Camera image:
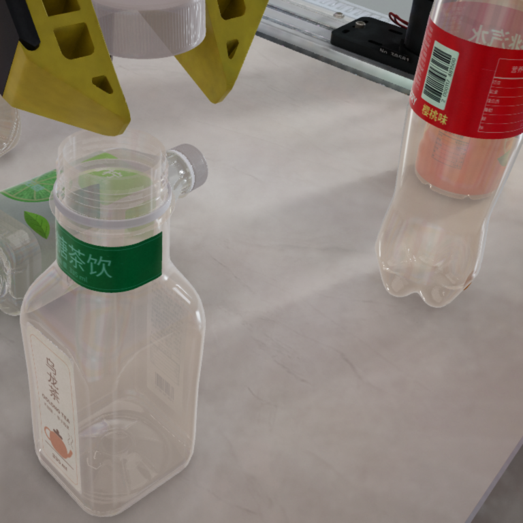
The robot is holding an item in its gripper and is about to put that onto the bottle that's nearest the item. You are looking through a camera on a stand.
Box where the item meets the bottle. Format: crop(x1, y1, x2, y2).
crop(0, 0, 260, 260)
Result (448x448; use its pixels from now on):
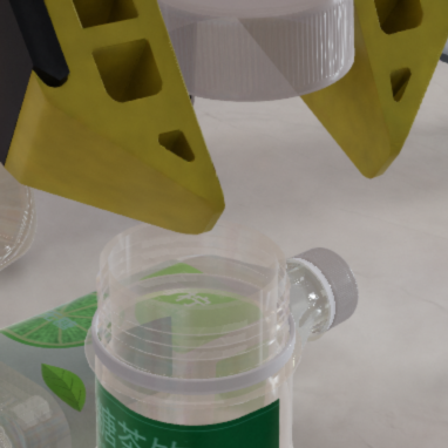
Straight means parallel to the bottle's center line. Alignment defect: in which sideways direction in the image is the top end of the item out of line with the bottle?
Left
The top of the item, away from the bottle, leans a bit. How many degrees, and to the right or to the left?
4° to the left
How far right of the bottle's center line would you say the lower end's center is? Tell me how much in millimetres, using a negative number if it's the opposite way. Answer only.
10.1
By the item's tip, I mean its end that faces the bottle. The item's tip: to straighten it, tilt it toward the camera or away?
Toward, by 2°.
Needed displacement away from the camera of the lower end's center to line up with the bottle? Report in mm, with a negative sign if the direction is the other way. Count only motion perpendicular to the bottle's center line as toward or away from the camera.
-18.2
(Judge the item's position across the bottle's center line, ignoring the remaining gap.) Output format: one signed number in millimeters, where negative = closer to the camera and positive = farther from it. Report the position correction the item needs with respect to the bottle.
-18.2
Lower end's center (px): [248, 55]
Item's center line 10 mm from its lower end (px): [245, 4]
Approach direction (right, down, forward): [-0.10, 0.79, 0.60]
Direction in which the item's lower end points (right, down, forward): [-0.05, 0.77, 0.63]
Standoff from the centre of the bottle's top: 34.4 mm
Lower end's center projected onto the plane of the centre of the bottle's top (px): [245, 217]
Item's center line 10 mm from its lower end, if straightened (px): [248, 3]
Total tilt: 4°
